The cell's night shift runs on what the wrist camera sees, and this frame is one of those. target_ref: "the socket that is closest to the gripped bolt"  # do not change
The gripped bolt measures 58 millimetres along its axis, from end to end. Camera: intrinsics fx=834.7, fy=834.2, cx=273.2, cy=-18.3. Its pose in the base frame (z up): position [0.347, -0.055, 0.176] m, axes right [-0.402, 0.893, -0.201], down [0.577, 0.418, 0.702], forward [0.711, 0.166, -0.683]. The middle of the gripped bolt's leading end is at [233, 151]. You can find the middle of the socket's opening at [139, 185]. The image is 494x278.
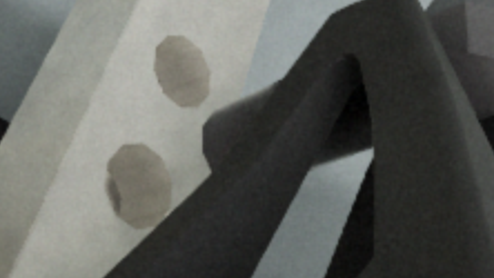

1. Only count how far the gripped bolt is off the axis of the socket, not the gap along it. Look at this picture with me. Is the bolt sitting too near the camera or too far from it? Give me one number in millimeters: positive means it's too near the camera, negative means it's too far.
+4.7 mm
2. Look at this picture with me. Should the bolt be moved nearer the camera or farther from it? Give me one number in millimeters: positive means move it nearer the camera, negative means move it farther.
-4.7 mm
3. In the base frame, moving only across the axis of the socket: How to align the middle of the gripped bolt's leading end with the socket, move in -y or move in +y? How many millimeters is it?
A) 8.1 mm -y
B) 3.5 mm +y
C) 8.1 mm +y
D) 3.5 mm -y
B
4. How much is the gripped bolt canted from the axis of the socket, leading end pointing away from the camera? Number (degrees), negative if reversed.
-3
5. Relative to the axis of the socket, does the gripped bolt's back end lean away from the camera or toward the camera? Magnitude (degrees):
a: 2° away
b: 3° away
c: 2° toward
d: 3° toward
b
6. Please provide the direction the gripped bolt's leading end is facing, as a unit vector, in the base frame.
[0.91, -0.42, 0.08]
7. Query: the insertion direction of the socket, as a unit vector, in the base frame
[0.91, -0.42, 0.00]
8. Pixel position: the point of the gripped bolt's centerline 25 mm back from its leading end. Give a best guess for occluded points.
[345, 105]
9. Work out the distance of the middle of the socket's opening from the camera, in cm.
17.7 cm
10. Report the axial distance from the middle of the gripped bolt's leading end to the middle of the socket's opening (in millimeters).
31.2
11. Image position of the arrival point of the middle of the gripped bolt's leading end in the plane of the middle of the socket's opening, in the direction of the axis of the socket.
[121, 187]
